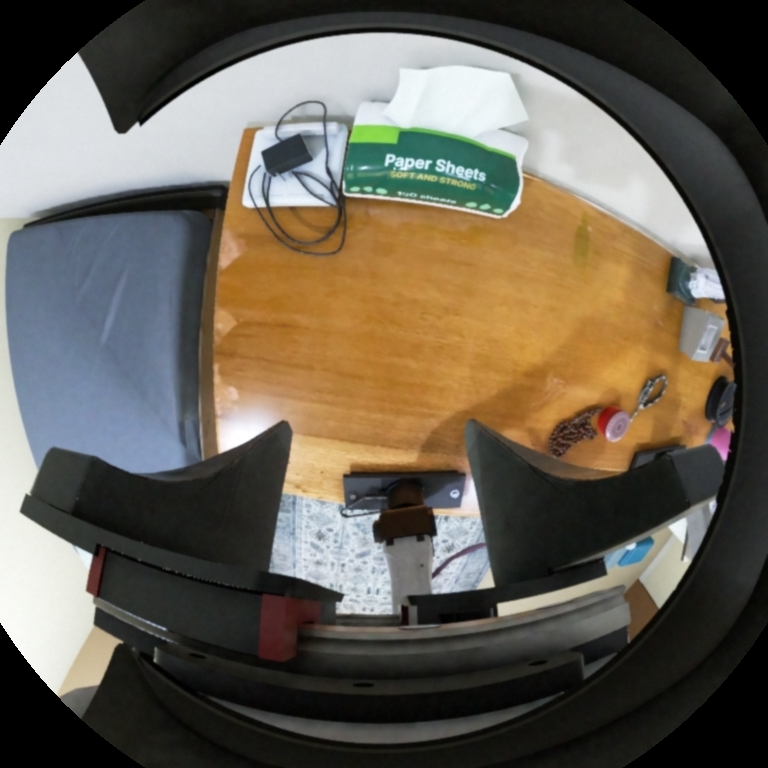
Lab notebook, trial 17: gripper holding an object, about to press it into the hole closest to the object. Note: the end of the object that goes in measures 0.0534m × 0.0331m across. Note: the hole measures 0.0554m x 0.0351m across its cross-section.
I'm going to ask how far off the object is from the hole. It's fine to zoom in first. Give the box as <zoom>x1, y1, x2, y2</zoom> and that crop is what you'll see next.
<zoom>668, 300, 768, 400</zoom>
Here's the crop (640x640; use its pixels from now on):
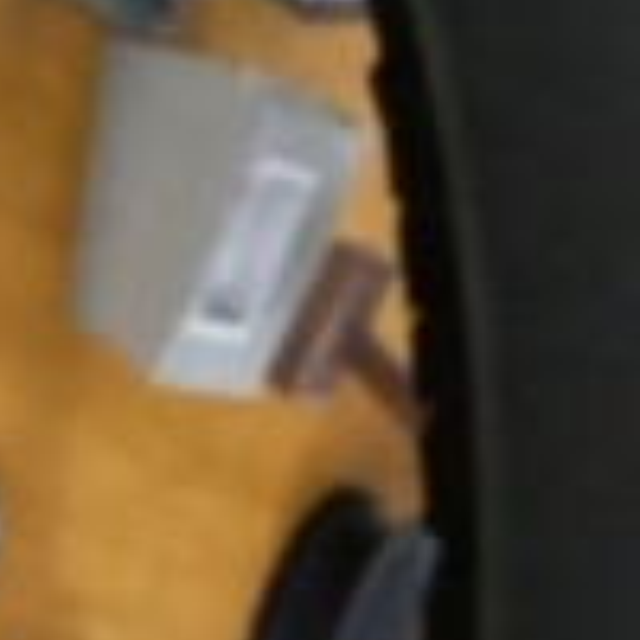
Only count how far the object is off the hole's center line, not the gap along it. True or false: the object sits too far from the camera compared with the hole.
True
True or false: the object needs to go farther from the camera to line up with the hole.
False
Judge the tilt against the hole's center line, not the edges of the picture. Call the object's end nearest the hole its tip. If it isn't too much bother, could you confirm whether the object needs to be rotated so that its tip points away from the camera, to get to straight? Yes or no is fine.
Yes
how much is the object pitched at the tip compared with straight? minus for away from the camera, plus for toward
+4.4°
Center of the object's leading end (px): (317, 309)
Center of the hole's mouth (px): (254, 252)
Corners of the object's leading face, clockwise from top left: (333, 236), (372, 242), (301, 377), (260, 375)
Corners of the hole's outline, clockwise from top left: (261, 171), (310, 184), (245, 329), (195, 321)
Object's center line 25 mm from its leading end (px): (365, 358)
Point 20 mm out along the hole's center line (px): (292, 287)
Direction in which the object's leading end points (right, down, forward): [-0.03, -0.66, 0.75]
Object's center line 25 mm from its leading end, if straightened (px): (365, 354)
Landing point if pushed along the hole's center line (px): (269, 264)
